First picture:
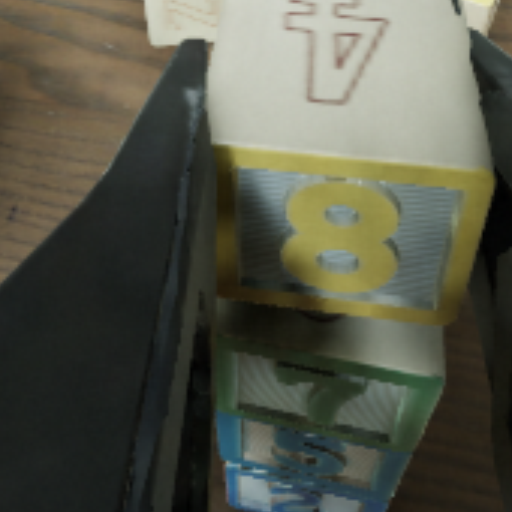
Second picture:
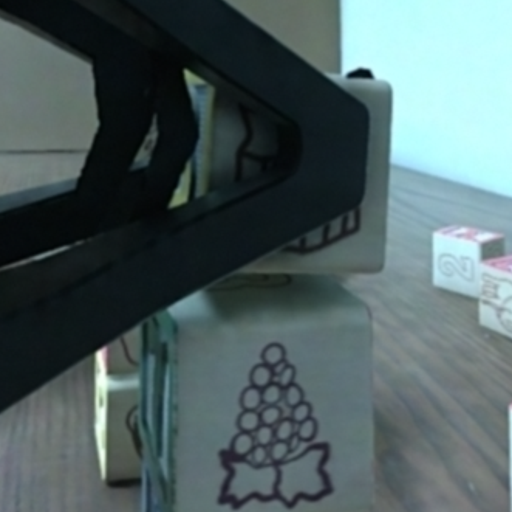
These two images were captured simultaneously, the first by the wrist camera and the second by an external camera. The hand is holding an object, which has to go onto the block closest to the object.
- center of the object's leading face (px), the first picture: [330, 203]
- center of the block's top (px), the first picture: [332, 236]
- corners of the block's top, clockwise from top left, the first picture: [247, 125], [437, 155], [444, 382], [205, 333]
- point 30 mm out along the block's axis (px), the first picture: [349, 106]
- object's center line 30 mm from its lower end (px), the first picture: [341, 46]
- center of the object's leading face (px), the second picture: [256, 251]
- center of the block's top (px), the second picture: [244, 279]
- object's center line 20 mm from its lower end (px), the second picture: [265, 131]
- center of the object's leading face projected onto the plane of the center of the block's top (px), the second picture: [256, 277]
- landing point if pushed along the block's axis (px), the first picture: [328, 219]
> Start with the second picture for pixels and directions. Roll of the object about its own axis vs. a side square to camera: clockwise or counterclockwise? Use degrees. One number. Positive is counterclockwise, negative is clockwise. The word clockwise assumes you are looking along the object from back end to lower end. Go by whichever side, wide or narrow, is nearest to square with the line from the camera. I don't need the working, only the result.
23.2
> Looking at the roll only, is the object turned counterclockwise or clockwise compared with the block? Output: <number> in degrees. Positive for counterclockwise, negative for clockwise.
2.9
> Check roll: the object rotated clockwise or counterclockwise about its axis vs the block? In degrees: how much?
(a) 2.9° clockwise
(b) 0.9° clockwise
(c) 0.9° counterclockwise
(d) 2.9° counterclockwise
d
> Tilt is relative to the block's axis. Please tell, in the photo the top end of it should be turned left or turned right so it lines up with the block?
left
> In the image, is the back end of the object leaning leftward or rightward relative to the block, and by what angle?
Rightward, 4.0°
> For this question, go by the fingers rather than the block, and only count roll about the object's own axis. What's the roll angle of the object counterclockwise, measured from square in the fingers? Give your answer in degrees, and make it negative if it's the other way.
-8.1
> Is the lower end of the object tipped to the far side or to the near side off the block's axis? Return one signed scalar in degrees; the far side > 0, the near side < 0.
-3.1
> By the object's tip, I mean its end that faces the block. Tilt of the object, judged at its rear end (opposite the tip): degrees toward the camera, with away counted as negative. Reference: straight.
-3.1°
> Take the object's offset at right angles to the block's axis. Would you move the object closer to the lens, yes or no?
Yes
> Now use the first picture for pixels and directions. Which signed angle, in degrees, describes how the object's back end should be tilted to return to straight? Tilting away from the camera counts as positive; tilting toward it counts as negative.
-4.7°
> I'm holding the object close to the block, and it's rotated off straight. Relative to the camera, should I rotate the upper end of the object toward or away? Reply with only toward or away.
toward
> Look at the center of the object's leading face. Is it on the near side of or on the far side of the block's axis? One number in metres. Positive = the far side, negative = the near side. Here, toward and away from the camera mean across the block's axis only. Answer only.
0.0023
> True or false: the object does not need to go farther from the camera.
True
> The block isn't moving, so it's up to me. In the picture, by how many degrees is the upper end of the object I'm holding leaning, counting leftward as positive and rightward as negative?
1.8°
